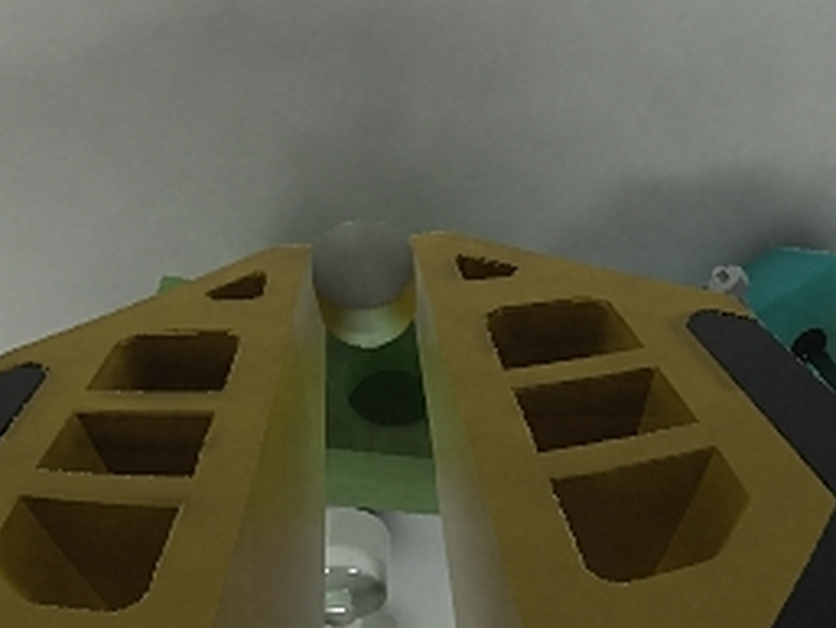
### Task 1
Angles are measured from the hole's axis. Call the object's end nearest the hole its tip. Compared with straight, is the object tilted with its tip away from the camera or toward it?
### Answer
It's tilted with its tip away from the camera.

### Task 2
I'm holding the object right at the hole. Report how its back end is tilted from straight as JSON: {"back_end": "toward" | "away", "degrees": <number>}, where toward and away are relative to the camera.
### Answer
{"back_end": "toward", "degrees": 2}

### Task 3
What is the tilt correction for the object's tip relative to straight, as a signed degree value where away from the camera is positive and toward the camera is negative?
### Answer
-2°

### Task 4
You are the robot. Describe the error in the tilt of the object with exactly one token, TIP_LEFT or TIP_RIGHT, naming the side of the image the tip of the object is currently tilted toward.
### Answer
TIP_RIGHT

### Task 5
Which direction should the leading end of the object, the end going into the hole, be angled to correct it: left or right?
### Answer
left

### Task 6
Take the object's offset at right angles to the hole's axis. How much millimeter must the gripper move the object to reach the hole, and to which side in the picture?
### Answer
3.0 mm to the right

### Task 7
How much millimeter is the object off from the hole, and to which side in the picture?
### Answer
3.0 mm to the left

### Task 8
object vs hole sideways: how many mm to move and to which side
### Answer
3.0 mm, right

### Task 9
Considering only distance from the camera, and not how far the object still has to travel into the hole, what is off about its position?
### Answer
It is too far from the camera

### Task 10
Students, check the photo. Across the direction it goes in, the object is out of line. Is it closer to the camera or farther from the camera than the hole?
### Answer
Farther

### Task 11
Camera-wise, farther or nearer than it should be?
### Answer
Farther
